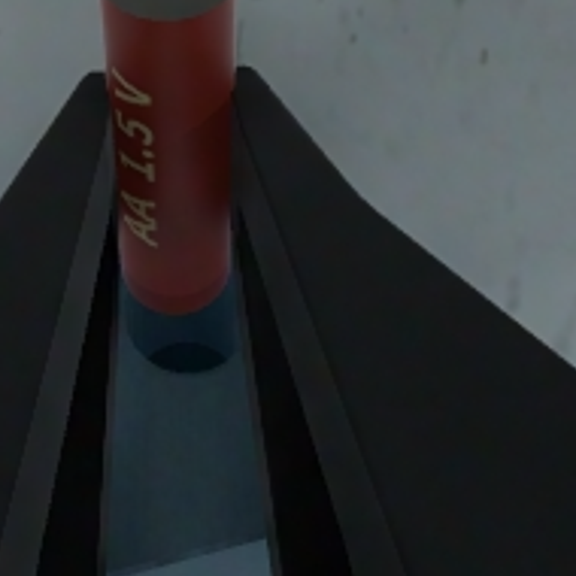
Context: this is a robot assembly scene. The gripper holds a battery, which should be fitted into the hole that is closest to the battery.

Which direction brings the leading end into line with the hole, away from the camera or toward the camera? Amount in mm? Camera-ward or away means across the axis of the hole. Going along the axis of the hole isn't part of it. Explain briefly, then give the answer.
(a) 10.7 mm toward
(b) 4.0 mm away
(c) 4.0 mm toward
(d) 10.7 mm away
Leading end at (175, 268), hole at (187, 310)
Gap along the axis ≈ 16.4 mm
Pushed straight in, it lands at (176, 338)
Its miss has a component of 28.4 px toward the camera
Scale that way ≈ 7.09 px/mm
Offset = 28.4 / 7.09 = 4.0 mm
Final answer: b
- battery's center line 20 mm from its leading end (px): (172, 165)
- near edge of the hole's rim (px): (187, 374)
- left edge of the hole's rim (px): (123, 310)
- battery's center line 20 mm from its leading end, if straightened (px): (174, 165)
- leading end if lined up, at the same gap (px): (186, 239)
